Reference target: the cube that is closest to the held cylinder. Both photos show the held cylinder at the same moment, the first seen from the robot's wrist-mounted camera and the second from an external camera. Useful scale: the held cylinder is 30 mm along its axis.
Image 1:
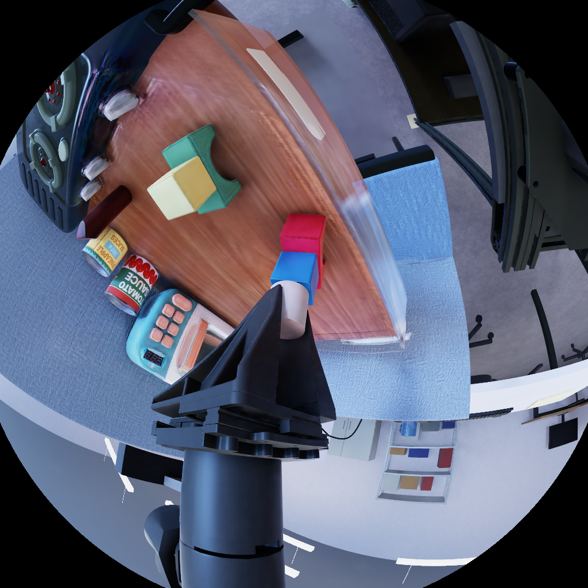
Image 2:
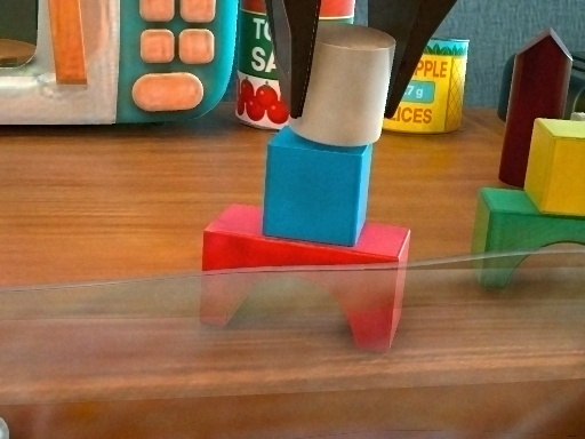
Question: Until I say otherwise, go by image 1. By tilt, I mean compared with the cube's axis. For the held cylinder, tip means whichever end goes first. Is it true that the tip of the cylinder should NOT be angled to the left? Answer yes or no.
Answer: yes
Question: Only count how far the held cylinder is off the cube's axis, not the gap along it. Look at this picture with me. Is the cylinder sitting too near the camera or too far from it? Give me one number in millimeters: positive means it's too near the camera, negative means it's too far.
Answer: +2.9 mm
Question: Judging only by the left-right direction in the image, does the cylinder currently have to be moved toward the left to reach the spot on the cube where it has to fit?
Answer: No
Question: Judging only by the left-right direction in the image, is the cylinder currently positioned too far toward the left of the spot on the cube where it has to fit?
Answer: Yes
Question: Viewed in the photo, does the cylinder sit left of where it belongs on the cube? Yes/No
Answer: Yes
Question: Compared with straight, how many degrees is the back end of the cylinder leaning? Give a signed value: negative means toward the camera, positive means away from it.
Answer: -6°
